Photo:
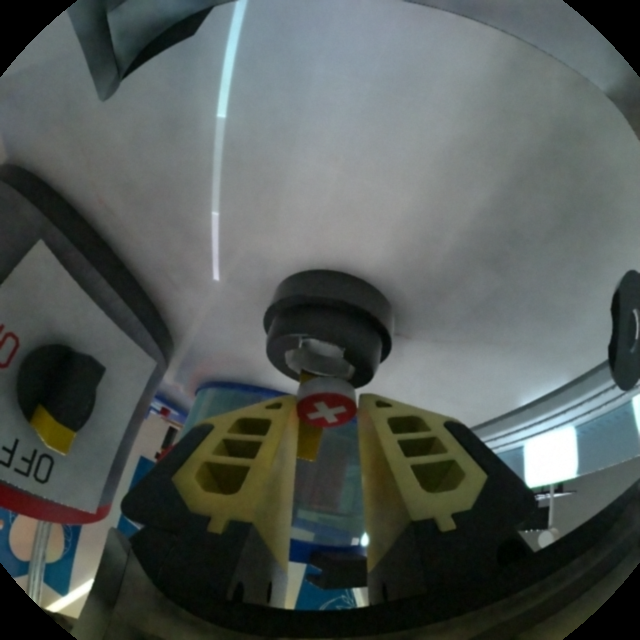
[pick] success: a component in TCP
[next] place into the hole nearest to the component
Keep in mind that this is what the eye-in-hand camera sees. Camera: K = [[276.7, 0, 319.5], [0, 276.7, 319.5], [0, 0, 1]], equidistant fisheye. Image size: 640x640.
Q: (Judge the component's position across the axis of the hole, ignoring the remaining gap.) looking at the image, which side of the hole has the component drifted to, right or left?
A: right

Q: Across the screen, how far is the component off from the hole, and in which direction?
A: 5.3 mm to the right

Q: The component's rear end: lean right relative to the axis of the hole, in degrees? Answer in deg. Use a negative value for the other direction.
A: 11

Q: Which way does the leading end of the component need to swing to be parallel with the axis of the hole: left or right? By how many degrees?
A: right, 11°

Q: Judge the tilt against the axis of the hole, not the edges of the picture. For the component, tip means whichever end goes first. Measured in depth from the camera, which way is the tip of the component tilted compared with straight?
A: Away from the camera

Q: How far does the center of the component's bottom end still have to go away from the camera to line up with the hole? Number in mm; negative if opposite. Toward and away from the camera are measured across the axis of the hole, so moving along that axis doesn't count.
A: -6.7
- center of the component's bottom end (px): [326, 394]
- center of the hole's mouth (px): [318, 365]
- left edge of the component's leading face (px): [296, 392]
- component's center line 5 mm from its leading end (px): [326, 406]
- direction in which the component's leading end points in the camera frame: [0.00, -0.62, 0.78]
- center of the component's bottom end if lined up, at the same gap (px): [313, 384]
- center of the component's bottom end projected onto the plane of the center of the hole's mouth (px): [330, 375]
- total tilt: 19°
